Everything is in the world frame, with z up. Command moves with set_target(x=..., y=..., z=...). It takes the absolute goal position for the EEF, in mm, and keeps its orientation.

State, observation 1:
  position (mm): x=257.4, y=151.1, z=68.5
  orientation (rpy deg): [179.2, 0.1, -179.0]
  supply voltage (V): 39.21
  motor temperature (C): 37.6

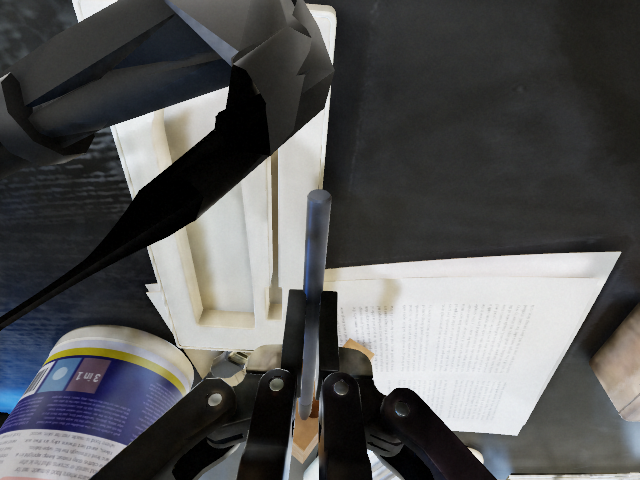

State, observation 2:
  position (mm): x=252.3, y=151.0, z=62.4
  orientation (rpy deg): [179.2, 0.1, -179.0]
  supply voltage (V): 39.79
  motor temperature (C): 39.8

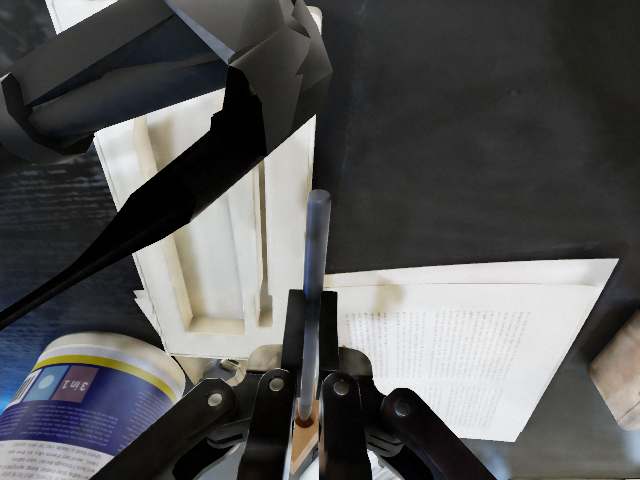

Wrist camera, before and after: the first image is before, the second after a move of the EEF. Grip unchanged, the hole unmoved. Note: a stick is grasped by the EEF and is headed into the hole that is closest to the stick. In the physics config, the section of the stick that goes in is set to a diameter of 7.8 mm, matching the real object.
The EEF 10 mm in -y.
set_target(x=252.3, y=141.0, z=62.4)

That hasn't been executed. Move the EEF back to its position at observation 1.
set_target(x=257.4, y=151.1, z=68.5)
